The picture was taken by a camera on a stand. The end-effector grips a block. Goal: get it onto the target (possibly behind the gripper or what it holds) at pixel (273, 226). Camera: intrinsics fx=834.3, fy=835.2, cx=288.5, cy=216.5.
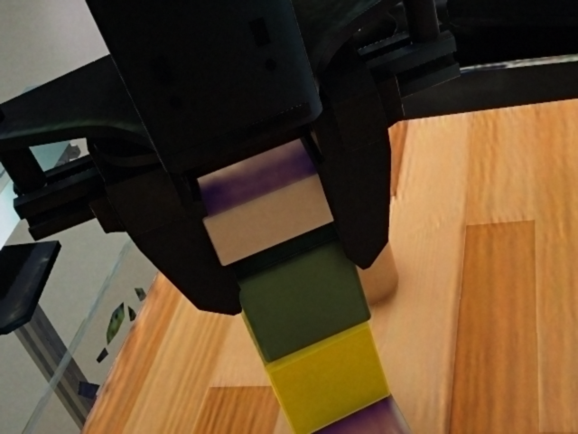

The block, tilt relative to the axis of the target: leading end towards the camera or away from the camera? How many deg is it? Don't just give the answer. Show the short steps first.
If it were straight, the block would be seen about 56° from end-on
It's seen about 54° from end-on
Its top leans 56 - 54 = 2° towards the camera, so its leading end points away from the camera
So: away, 2°

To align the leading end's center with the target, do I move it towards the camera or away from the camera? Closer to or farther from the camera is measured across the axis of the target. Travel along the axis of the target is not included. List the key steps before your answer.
Leading end at [268, 209], target at [273, 226]
Gap along the axis ≈ 8.5 mm
Pushed straight on, it lands at [278, 236]
Its miss has a component of 11.0 px towards the camera
Scale that way ≈ 2.35 px/mm
Offset = 11.0 / 2.35 = 4.7 mm
So: away
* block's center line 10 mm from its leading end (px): [255, 177]
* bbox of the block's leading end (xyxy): [199, 156, 345, 269]
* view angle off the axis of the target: 55°
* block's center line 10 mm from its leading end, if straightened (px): [255, 176]
